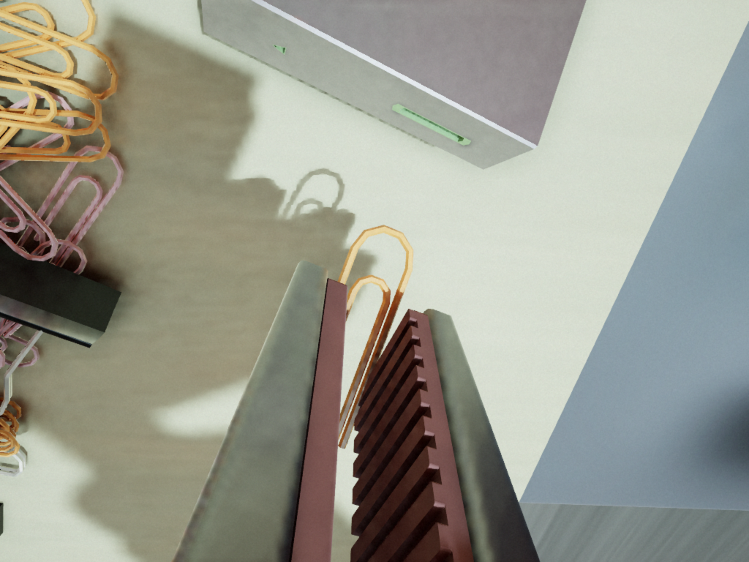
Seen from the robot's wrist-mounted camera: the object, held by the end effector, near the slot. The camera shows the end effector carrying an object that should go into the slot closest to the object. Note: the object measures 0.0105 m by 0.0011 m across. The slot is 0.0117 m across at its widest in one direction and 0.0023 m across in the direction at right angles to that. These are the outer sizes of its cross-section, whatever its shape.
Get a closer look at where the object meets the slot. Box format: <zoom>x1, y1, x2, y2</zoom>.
<zoom>230, 0, 640, 410</zoom>
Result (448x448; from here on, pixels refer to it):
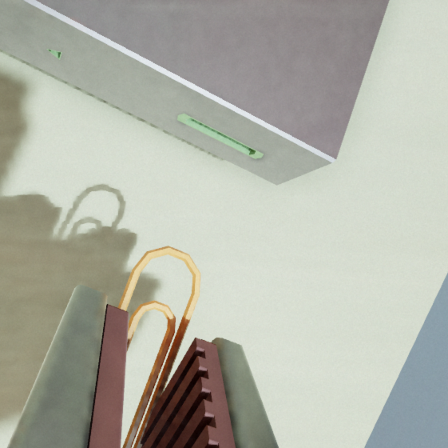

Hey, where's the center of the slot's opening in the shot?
[220, 137]

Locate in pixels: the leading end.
[178, 249]

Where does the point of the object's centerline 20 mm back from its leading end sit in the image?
[128, 382]

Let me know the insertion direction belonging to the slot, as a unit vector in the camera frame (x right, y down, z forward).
[0.33, -0.94, 0.09]

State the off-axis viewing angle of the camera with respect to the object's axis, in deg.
83°

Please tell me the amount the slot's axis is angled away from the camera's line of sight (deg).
66°

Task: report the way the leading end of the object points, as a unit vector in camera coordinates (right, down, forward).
[0.35, -0.94, 0.01]

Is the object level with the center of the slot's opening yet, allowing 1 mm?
no

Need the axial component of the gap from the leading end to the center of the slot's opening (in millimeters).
18 mm

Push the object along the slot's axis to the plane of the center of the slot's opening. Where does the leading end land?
[220, 131]

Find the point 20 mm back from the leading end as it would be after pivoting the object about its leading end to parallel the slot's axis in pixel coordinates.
[130, 384]

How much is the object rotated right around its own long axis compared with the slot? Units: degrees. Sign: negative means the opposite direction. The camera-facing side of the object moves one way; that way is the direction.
-4

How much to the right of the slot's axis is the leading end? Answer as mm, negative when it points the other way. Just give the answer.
0

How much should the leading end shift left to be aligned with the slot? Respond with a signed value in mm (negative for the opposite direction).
0

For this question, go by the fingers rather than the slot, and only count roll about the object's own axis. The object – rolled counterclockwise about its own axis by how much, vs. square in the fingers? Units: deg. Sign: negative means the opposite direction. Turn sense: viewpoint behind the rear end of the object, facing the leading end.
0

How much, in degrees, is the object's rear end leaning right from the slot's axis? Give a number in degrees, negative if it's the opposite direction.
-1

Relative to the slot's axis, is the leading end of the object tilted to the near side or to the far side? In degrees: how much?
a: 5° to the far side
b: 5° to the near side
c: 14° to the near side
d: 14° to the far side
b

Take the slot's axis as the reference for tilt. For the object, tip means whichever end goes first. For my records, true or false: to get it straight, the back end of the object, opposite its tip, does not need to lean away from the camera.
True

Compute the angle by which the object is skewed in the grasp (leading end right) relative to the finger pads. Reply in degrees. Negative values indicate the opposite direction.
0

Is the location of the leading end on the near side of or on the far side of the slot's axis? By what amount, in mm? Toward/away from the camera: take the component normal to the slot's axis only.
near side, 2 mm
